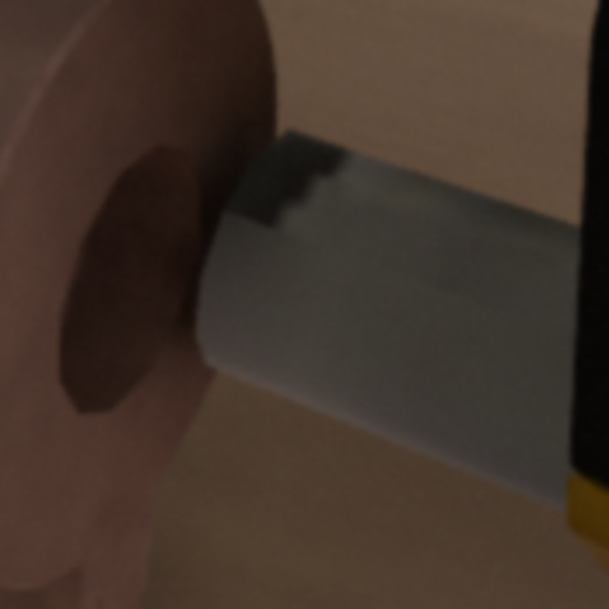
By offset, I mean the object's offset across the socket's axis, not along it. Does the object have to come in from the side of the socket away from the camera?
Yes
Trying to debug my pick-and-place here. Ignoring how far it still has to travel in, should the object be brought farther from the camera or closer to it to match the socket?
Closer
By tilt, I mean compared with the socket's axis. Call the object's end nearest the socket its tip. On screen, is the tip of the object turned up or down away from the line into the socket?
up
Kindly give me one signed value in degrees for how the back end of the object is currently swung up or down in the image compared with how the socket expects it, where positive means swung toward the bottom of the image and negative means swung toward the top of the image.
+3°
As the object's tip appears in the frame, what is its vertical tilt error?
Tip tilted up
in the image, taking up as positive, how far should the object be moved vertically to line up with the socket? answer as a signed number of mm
-7.1 mm
